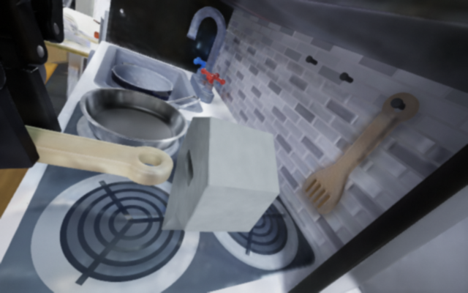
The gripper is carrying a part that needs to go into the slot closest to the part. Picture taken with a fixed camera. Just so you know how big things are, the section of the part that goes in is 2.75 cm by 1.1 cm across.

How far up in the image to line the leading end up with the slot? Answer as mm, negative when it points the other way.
3
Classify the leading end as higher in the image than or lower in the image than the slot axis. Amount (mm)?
lower, 3 mm
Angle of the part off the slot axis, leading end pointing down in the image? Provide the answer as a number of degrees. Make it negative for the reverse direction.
1
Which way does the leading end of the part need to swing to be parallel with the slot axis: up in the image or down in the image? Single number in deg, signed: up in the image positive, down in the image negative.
1
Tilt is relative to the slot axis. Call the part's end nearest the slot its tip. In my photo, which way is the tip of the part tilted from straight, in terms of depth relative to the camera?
Toward the camera
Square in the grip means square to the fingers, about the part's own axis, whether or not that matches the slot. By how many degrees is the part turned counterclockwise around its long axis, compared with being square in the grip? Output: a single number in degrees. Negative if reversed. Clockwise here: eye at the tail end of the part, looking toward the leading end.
6
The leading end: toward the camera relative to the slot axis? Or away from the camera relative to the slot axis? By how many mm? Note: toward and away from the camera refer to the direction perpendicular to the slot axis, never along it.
Can't tell exactly from this view: probably between 6 mm toward and 4 mm away. A closer look or another angle would help.
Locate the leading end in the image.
(171, 169)
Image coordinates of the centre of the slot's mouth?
(188, 166)
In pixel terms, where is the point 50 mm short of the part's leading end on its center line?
(78, 153)
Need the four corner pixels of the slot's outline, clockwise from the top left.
(189, 147), (193, 175), (187, 188), (184, 159)
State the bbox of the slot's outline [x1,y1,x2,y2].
[184, 147, 193, 188]
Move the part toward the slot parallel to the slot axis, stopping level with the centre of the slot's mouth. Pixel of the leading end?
(189, 171)
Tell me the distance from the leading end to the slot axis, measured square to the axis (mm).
5 mm
